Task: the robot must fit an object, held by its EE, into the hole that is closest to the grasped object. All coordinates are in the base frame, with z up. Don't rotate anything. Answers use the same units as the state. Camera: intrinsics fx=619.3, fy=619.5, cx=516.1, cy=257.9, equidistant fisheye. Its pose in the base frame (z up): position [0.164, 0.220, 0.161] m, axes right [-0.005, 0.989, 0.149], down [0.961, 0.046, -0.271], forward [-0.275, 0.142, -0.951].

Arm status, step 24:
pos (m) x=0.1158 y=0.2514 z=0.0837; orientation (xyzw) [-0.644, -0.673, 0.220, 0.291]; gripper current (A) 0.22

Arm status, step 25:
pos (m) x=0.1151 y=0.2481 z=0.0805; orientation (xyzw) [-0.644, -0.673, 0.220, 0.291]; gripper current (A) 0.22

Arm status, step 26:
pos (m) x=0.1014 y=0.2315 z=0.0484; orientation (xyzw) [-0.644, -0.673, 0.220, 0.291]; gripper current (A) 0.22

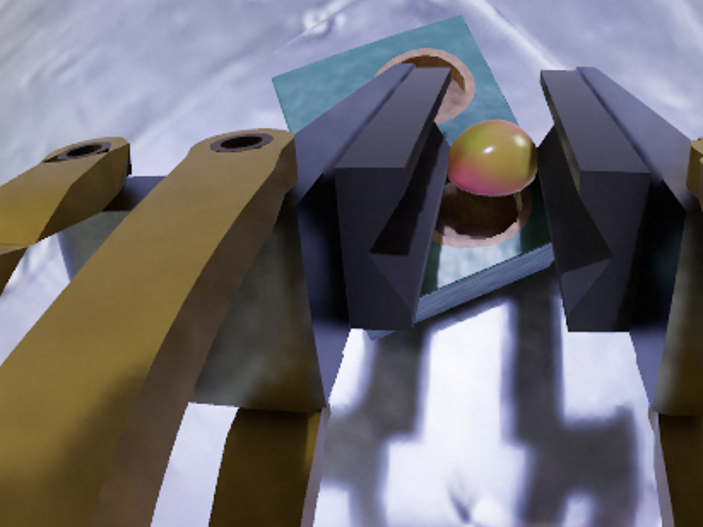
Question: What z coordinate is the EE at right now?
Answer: 0.0484

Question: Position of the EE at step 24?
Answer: x=0.1158 y=0.2514 z=0.0837

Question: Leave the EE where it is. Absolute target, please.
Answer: x=0.1014 y=0.2315 z=0.0484
